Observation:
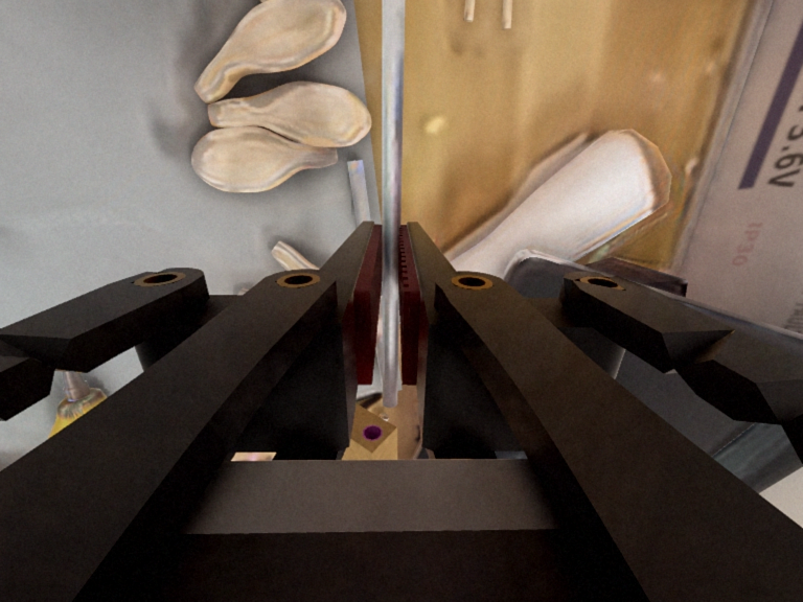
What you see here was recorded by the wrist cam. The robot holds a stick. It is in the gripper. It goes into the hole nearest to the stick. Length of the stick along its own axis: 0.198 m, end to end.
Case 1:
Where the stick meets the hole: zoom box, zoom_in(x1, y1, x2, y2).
zoom_in(320, 310, 450, 440)
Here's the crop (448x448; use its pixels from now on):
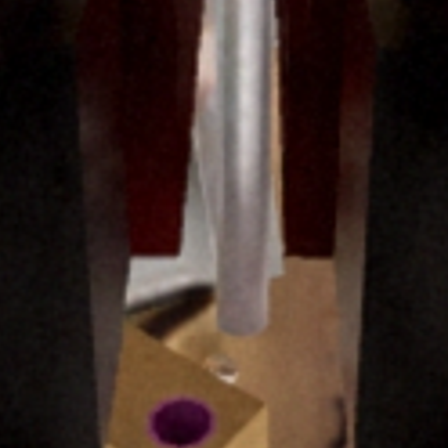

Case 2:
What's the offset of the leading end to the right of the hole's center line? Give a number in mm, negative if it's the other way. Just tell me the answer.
8.3

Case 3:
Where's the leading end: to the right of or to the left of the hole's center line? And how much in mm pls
8.3 mm right

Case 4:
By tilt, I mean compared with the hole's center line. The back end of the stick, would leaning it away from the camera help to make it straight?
No

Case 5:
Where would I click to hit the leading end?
(241, 320)

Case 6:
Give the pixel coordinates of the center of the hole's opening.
(181, 422)

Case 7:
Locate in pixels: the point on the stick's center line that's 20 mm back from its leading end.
(243, 185)

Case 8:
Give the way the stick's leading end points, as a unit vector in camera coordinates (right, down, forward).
[-0.02, 0.94, 0.33]

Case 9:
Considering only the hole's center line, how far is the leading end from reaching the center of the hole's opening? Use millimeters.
17.6 mm

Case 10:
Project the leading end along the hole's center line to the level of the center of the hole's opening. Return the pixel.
(242, 421)
